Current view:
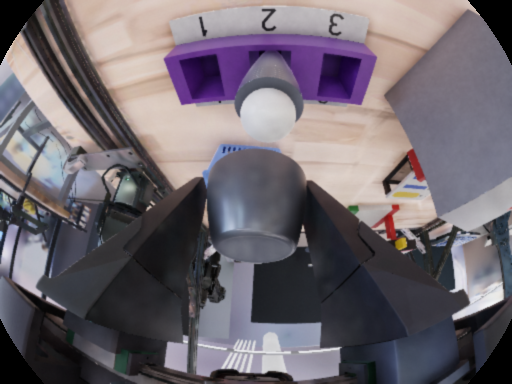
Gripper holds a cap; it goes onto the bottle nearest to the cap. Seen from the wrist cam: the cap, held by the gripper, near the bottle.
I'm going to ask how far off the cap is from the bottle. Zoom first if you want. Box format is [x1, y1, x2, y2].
[180, 90, 360, 270]
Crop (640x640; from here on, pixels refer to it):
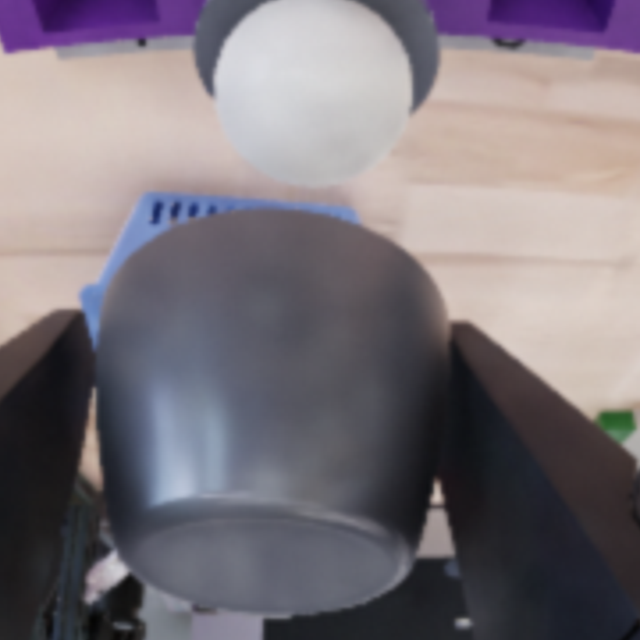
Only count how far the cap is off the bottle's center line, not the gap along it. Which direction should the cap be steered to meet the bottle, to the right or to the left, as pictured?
It should be steered to the right.
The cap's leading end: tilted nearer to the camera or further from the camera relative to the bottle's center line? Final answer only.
further
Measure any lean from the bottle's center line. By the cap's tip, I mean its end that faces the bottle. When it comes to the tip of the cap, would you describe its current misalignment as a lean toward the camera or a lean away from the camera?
Away
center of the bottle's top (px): (311, 157)
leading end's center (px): (273, 343)
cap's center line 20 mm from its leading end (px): (268, 480)
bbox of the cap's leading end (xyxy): [101, 205, 449, 438]
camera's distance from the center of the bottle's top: 11.0 cm
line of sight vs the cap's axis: 50°
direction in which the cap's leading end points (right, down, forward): [0.03, -0.78, 0.63]
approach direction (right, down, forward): [0.05, -0.88, 0.47]
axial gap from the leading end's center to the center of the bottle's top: 0.0331 m
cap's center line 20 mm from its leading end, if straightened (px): (265, 493)
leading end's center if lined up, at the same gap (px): (306, 342)
